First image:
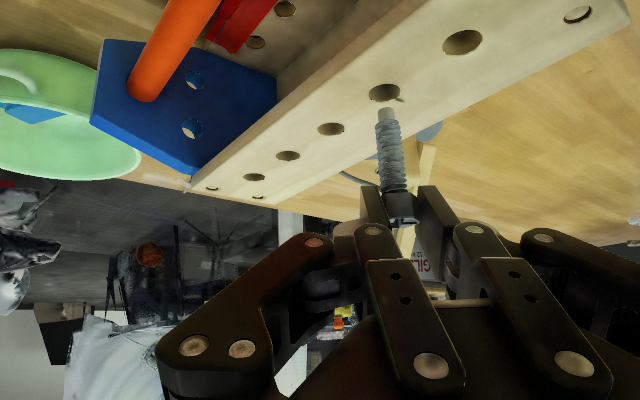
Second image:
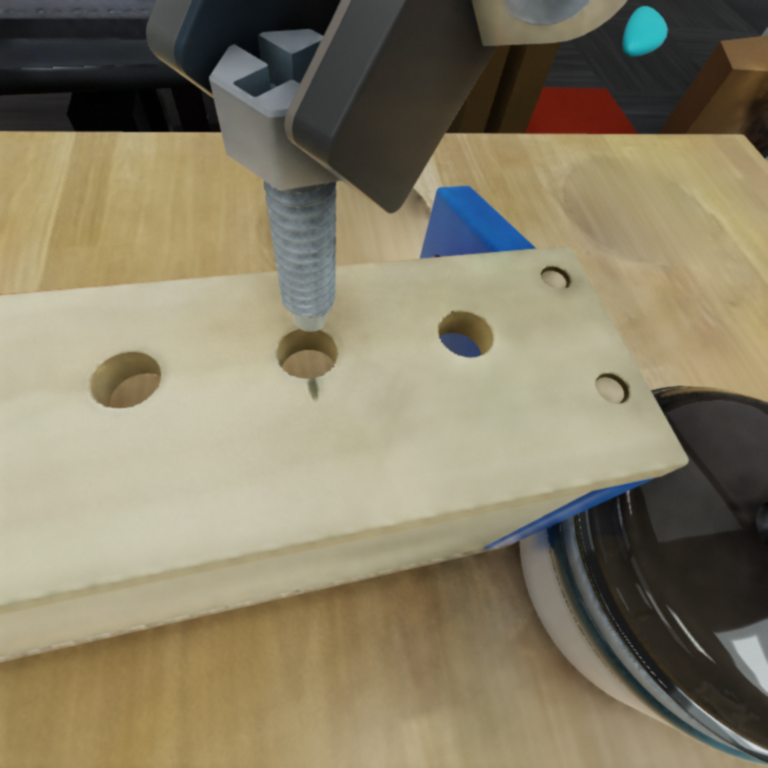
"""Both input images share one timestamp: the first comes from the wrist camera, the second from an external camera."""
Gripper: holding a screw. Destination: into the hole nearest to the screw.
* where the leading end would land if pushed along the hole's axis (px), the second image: (311, 345)
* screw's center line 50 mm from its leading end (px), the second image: (292, 77)
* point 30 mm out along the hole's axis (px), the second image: (300, 261)
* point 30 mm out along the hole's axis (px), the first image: (390, 153)
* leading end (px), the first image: (385, 110)
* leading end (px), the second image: (310, 319)
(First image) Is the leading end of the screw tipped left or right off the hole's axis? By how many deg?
0°
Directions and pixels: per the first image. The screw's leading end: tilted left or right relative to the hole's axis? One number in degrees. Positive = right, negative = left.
0
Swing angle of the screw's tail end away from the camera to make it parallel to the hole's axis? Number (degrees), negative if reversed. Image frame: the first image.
-1
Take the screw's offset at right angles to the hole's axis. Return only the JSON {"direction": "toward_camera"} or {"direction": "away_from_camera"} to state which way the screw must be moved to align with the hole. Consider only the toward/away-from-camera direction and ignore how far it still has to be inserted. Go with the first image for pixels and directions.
{"direction": "away_from_camera"}
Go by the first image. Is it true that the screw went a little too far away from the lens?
No
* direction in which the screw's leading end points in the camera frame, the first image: [-0.04, -0.95, 0.31]
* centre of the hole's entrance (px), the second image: (307, 351)
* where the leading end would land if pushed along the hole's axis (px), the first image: (383, 90)
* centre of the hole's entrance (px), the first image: (384, 93)
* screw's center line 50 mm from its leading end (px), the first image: (397, 220)
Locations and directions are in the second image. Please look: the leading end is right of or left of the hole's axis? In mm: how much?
right, 1.1 mm
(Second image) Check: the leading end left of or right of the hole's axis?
right
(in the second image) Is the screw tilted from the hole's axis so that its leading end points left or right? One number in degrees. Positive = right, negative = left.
+1
